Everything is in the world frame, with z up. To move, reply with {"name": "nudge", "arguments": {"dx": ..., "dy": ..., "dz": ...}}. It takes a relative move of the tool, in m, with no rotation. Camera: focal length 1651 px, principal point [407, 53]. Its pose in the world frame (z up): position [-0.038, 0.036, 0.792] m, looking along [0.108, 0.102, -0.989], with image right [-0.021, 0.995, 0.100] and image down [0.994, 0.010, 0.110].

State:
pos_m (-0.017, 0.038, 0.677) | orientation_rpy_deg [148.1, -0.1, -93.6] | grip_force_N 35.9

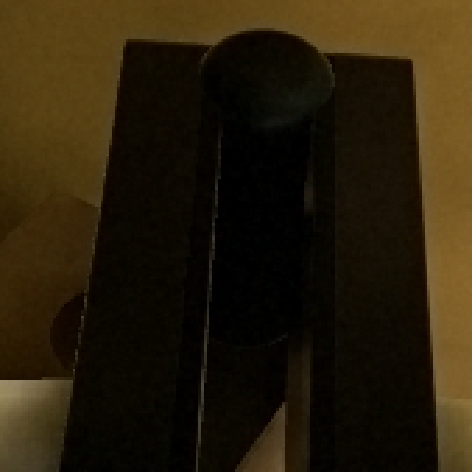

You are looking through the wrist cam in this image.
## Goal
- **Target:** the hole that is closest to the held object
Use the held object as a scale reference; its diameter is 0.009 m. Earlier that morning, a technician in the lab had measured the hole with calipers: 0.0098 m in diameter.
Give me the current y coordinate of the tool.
0.038 m
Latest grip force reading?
35.9 N
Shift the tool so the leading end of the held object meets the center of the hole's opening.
{"name": "nudge", "arguments": {"dx": 0.001, "dy": -0.009, "dz": 0.001}}
